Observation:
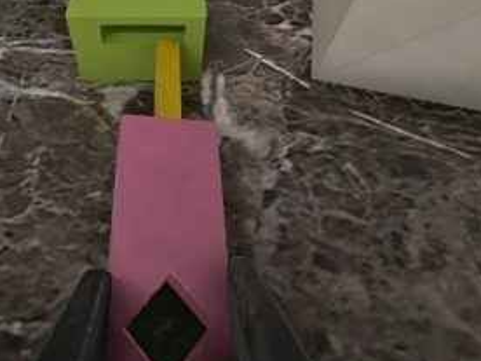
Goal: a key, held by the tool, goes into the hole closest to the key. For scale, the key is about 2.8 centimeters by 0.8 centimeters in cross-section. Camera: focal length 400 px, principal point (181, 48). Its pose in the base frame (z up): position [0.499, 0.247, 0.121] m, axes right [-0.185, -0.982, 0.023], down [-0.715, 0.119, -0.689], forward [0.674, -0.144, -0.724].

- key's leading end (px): (167, 41)
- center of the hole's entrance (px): (143, 34)
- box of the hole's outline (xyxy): [99, 24, 186, 43]
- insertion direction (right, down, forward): [-0.02, -0.72, 0.69]
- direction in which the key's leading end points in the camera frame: [-0.02, -0.80, 0.61]
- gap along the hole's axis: 0.001 m
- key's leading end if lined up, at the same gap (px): (143, 36)
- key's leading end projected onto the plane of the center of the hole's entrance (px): (167, 40)

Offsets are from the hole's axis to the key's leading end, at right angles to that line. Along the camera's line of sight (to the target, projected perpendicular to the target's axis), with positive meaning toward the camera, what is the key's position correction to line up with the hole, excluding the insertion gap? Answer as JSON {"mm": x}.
{"mm": 2}

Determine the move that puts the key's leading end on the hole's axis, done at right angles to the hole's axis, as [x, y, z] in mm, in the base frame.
[1.3, 7.9, 2.6]

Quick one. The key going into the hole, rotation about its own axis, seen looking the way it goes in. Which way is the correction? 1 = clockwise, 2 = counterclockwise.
2

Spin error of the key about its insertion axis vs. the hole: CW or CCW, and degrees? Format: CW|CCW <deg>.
CW 11

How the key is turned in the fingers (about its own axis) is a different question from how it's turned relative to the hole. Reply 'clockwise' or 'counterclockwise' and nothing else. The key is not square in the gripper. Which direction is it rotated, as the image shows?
clockwise

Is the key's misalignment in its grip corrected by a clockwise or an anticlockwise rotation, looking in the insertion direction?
Anticlockwise

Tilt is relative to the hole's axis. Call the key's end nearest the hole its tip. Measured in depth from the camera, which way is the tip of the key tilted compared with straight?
Toward the camera

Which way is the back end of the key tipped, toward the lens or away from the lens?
Away from the lens

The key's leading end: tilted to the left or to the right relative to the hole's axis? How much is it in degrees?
0°

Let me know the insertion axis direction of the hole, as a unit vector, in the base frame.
[0.99, -0.16, 0.00]
